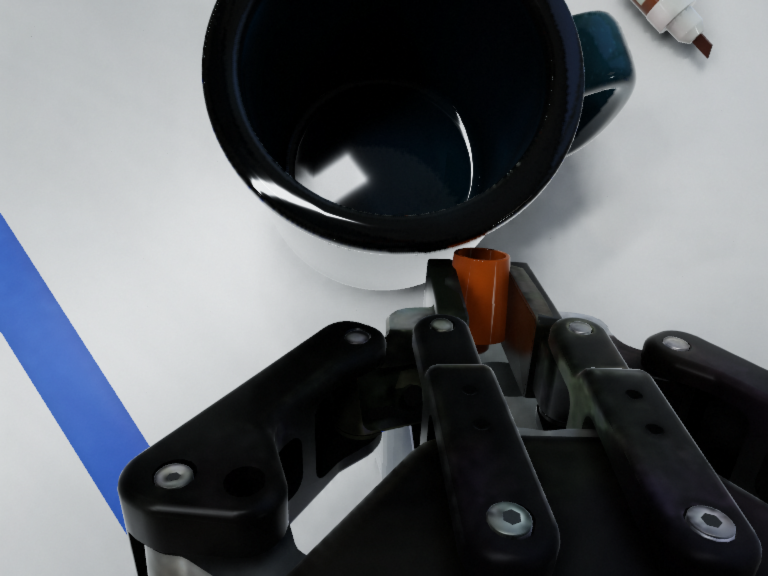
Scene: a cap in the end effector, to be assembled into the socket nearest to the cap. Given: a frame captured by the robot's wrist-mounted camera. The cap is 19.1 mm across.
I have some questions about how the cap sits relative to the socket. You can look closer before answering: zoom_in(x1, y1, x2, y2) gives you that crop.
zoom_in(360, 220, 570, 430)
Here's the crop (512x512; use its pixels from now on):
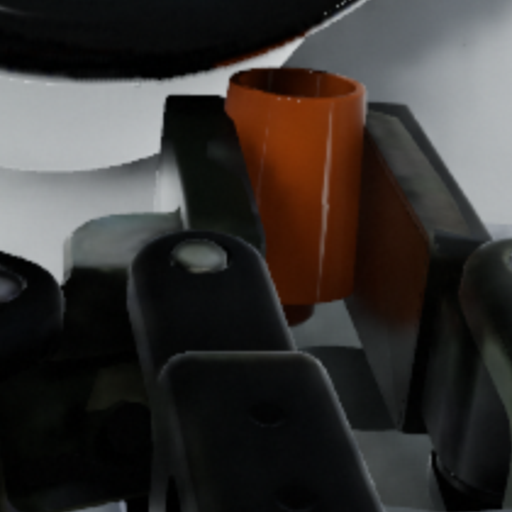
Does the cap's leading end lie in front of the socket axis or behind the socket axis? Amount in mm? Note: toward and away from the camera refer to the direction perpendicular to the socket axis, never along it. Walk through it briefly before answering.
Leading end at (274, 316), socket at (350, 385)
Gap along the axis ≈ 6.6 mm
Pushed straight in, it lands at (270, 367)
Its miss has a component of 9.1 px away from the viewer
Scale that way ≈ 3.72 px/mm
Offset = 9.1 / 3.72 = 2.4 mm
Answer: 2.4 mm behind
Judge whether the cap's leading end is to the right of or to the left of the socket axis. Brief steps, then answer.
Leading end at (274, 316), socket at (350, 385)
Gap along the axis ≈ 6.6 mm
Pushed straight in, it lands at (270, 367)
Its miss has a component of 81.5 px to the left
Scale that way ≈ 8.62 px/mm
Offset = 81.5 / 8.62 = 9.5 mm
Answer: Left
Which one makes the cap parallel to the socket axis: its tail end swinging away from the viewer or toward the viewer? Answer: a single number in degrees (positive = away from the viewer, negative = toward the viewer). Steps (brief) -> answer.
If it were straight, the cap would be seen about 66° from end-on
It's seen about 68° from end-on
Its tail end leans 68 - 66 = 2° away from the viewer, so its leading end points toward the viewer
Answer: -2
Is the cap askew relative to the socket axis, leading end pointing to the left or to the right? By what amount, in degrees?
1° left
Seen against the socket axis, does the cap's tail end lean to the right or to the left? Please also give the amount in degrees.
1° right
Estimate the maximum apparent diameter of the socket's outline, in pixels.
190
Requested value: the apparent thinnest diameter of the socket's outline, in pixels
82
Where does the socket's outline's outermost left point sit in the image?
(257, 375)
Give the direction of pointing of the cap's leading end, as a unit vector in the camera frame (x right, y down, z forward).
[-0.05, 0.95, 0.30]
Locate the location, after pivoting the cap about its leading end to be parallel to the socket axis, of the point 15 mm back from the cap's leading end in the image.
(283, 196)
